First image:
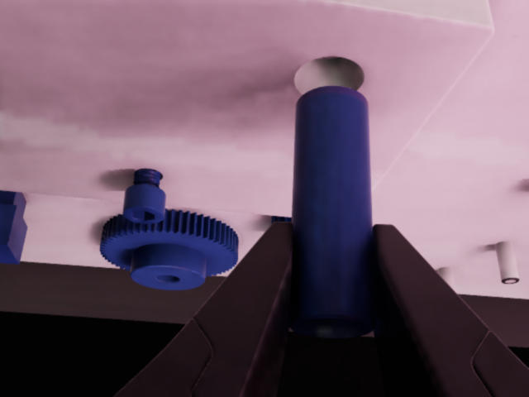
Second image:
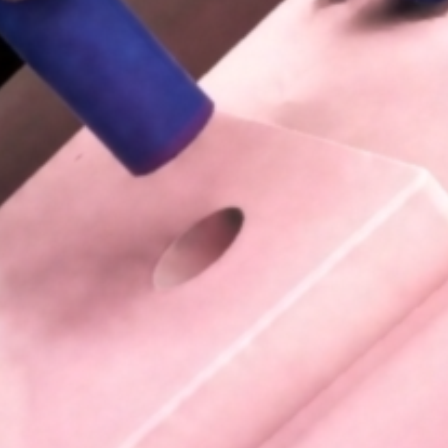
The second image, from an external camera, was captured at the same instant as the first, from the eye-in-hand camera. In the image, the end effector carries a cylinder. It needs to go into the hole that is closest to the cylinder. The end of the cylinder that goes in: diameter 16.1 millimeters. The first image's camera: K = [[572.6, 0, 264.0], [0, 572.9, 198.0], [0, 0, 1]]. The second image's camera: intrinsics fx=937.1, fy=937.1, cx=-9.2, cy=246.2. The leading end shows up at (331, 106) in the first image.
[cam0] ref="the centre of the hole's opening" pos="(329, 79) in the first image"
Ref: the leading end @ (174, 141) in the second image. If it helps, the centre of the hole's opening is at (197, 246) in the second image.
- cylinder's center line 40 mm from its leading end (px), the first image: (332, 279)
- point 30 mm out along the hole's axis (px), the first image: (333, 188)
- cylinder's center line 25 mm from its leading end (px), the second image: (60, 18)
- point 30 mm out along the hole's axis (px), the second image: (65, 103)
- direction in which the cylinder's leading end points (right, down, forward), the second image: [0.70, 0.69, 0.20]
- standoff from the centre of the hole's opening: 14.0 mm
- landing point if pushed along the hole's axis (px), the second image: (232, 206)
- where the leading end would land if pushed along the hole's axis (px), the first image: (329, 56)
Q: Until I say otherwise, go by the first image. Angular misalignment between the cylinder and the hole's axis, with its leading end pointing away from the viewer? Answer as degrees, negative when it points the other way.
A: 0
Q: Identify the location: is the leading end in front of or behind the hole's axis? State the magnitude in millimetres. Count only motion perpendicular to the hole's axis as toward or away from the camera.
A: in front, 8.5 mm
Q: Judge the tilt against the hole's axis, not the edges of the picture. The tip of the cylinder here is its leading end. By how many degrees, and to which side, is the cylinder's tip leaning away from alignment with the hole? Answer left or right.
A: 2 degrees, right
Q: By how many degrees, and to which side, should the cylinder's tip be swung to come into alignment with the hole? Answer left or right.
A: 2 degrees, left
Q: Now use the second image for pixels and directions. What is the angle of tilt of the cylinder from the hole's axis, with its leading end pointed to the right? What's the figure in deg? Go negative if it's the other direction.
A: 1
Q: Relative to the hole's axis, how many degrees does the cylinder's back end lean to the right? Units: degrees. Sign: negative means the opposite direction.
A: -1
